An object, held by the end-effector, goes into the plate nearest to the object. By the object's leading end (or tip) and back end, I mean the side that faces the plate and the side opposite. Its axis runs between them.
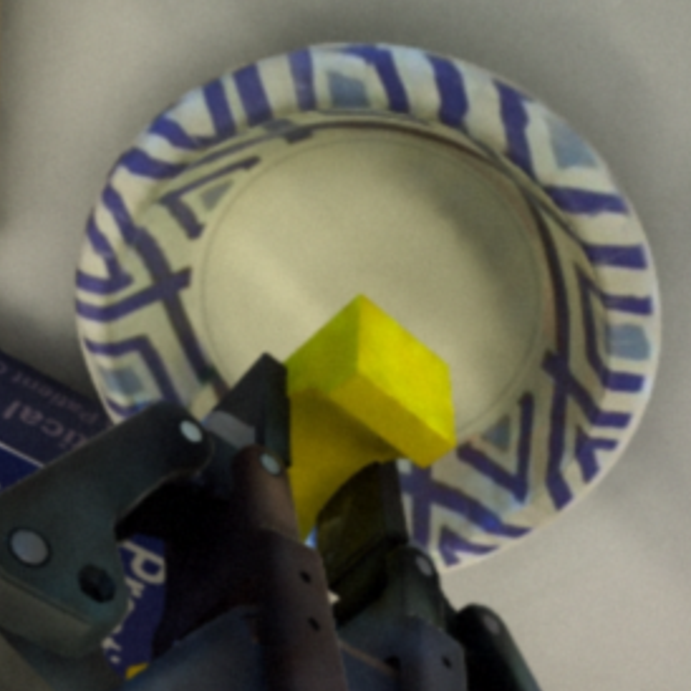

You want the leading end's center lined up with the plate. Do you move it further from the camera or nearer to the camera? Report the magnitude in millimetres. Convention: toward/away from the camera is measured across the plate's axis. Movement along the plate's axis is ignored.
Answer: 2.3 mm nearer
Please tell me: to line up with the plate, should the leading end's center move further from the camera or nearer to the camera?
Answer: nearer
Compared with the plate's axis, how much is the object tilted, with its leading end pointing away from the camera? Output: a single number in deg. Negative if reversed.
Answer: -6
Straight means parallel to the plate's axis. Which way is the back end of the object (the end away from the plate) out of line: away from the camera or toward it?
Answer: Away from the camera
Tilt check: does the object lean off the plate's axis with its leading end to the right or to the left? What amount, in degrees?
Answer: 6° left
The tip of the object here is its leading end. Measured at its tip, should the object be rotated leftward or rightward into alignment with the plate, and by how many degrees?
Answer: Rightward, 6°
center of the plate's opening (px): (348, 366)
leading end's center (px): (319, 401)
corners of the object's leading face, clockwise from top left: (199, 435), (360, 290), (450, 365), (285, 492)
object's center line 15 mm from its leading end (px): (315, 442)
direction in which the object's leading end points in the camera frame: [0.08, -0.65, 0.76]
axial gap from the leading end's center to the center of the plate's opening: 16.8 mm
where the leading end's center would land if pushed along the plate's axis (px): (328, 368)
